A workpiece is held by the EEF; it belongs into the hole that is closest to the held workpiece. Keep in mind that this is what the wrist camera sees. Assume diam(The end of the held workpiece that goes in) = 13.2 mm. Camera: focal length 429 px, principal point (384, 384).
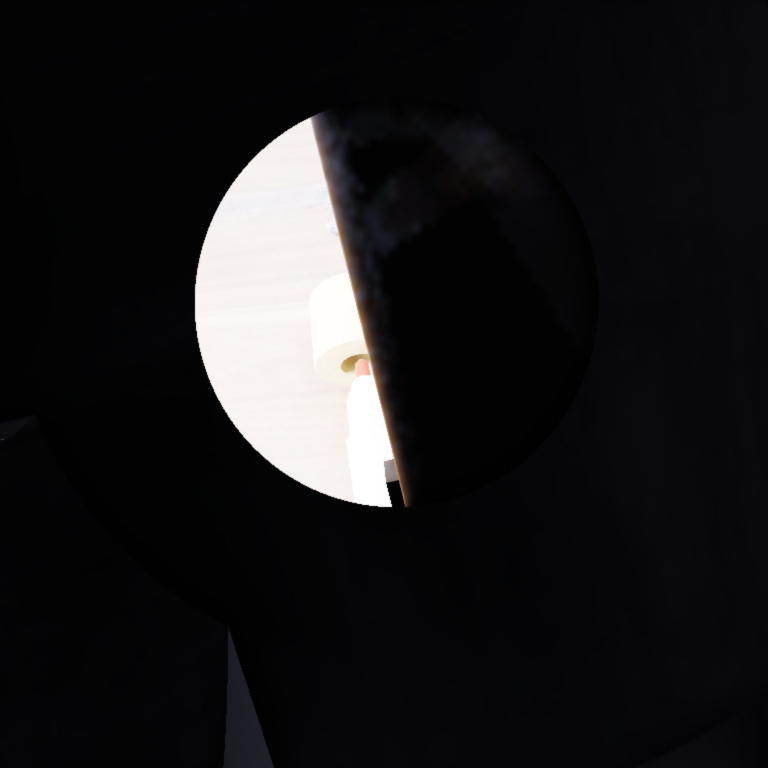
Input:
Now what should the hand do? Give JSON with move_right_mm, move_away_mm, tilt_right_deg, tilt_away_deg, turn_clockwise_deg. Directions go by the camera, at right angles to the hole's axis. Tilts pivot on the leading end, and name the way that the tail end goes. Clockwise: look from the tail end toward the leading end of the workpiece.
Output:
{"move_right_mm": 0.0, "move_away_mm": 9.6, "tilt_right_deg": -2, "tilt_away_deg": 1, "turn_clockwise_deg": 0}
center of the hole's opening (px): (361, 364)
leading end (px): (360, 358)
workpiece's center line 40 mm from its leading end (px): (381, 479)
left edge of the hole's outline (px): (340, 367)
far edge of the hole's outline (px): (362, 374)
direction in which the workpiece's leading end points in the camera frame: [-0.17, -0.86, 0.47]
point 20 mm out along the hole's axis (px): (368, 418)
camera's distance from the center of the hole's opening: 14.8 cm
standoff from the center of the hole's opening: 3 mm
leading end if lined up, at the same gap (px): (362, 373)
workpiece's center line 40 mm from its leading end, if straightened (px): (377, 481)
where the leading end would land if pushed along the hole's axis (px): (359, 350)
